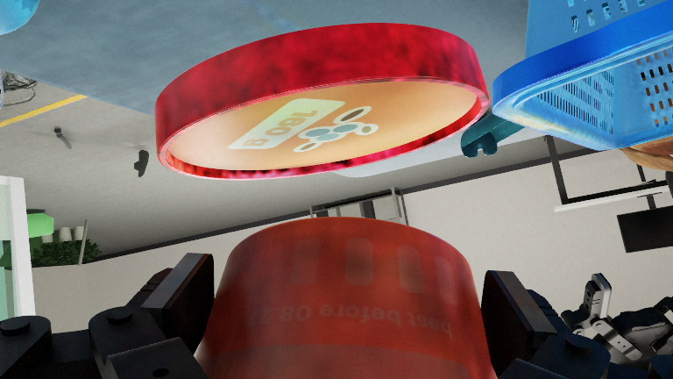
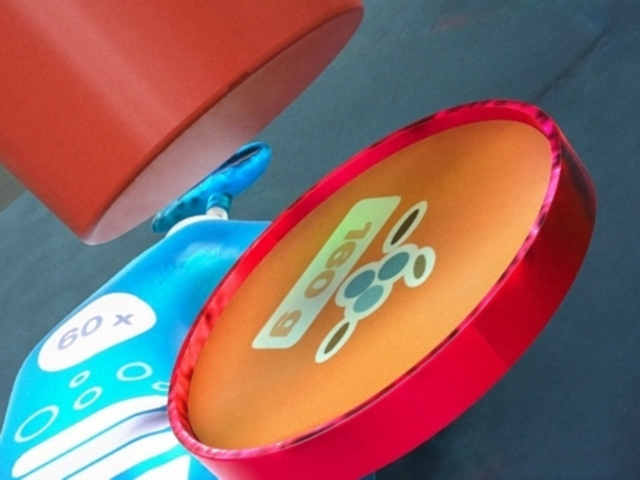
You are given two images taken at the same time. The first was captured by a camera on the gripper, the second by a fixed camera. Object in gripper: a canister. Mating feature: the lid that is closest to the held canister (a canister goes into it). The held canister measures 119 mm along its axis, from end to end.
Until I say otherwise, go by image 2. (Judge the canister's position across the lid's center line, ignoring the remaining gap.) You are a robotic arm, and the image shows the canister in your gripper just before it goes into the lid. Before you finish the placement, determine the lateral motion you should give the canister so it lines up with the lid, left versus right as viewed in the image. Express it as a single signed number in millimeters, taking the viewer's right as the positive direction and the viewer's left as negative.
+0.7 mm
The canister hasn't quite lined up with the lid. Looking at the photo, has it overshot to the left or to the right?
It has overshot to the left.
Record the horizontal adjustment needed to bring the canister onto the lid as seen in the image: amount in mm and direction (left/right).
0.7 mm right
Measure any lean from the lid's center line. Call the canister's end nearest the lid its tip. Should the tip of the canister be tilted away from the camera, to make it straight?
Yes
